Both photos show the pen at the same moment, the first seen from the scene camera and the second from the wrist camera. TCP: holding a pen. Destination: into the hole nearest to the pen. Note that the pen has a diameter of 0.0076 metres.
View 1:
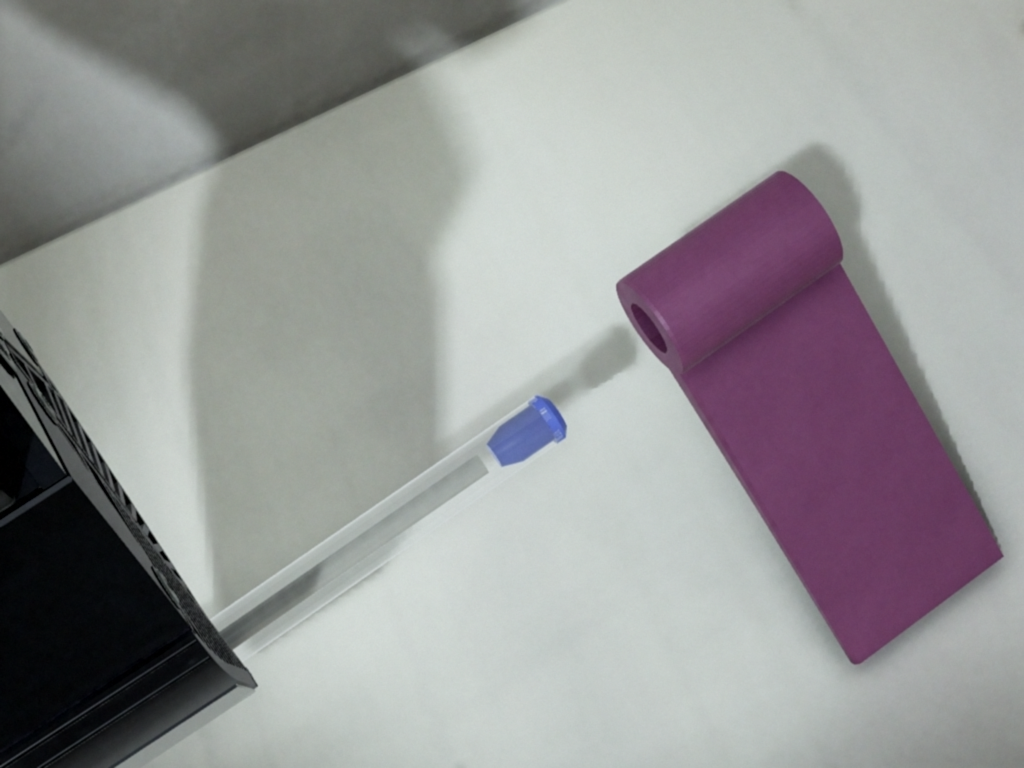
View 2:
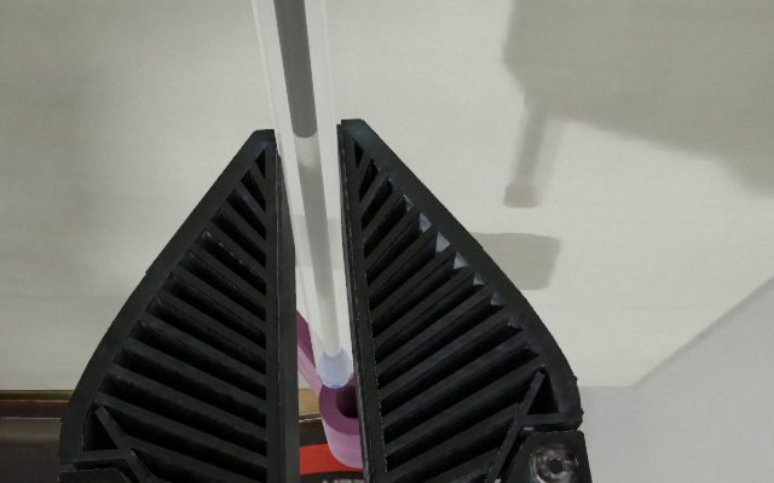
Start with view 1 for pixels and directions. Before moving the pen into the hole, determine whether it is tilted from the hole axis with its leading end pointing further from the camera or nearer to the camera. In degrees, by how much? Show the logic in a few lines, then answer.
If it were straight, the pen would be seen about 81° from end-on
It's seen about 82° from end-on
Its rear end leans 82 - 81 = 1° further from the camera, so its leading end points nearer to the camera
Answer: Nearer, 1 degree
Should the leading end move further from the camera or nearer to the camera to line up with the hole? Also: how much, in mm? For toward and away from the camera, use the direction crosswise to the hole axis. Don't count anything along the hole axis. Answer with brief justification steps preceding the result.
View 1: leading end at [556, 412], hole at [648, 328]
View 2: leading end at [335, 372], hole at [354, 399]
Let g be the gap along the axis, d the offset away from view 1's camera, and s the offset downward in view 1
s ≈ 2.4 mm
In view 1 it looks 17.8 mm out along the axis: 0.97 g + 0.23 d = 17.8
In view 2 it looks -3.1 mm across the axis (right is positive): 0.71 d - 0.71 s = -3.1
Solving: g = 18.8 mm, d = -2.0 mm
Answer: Further, 2.0 mm
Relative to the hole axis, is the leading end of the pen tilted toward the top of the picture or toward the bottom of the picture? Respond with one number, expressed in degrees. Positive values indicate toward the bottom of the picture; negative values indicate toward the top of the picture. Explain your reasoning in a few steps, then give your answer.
Leading end at [556, 412]
50 mm back along its center line: [266, 612]
If it were straight, that would be at [267, 614]
The difference has a component of 1.9 px toward the top of the picture
At about 7.13 px/mm, that's 1.9 / 7.13 = 0.3 mm
Its rear end leans asin(0.3 / 50) = 0° that way
Answer: 0
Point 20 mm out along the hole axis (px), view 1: [538, 405]
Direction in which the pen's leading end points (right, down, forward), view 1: [0.82, -0.56, 0.12]
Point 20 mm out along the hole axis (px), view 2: [350, 369]
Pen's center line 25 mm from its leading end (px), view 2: [329, 324]
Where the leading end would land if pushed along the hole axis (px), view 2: [340, 400]
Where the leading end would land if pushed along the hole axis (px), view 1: [660, 339]
